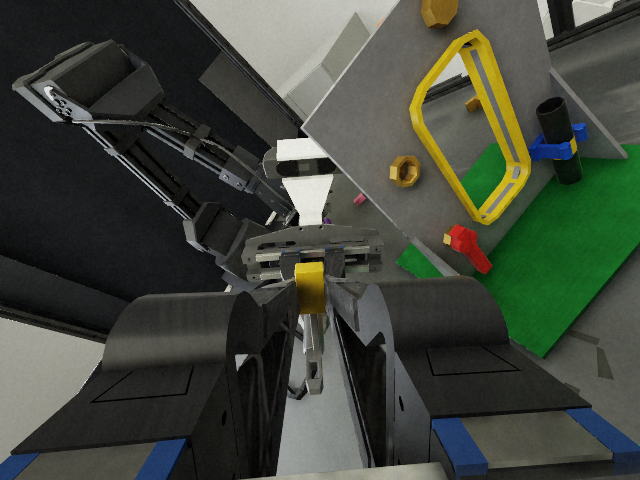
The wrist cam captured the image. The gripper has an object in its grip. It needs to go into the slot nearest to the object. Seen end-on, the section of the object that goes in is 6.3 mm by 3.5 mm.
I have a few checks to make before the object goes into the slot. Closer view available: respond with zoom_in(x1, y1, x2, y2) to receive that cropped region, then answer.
zoom_in(260, 280, 400, 420)
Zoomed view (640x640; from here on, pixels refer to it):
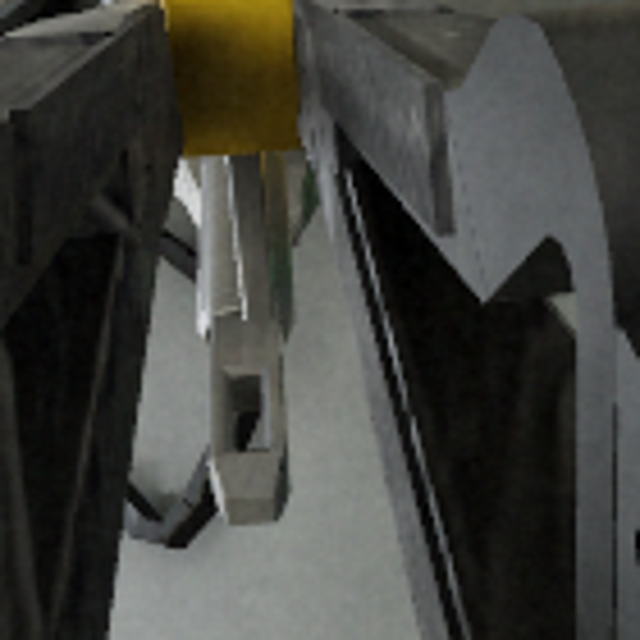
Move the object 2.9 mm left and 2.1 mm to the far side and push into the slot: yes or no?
No. Swing the object's back end 3° to the near side, pivoting on its leading end. Then make that move, and guide it straight in.
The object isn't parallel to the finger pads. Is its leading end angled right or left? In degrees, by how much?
1° right
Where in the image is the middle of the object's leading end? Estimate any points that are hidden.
(260, 310)
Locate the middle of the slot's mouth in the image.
(246, 407)
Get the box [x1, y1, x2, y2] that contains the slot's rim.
[227, 367, 266, 449]
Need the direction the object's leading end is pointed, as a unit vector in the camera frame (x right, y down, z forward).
[0.06, 0.90, 0.43]
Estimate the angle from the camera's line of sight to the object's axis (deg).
41
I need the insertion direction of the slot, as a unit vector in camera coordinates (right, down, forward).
[0.07, 0.88, 0.48]
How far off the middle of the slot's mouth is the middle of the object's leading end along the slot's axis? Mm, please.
19.4 mm
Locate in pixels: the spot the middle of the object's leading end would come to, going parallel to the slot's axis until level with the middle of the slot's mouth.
(272, 419)
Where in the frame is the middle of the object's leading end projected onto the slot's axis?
(232, 298)
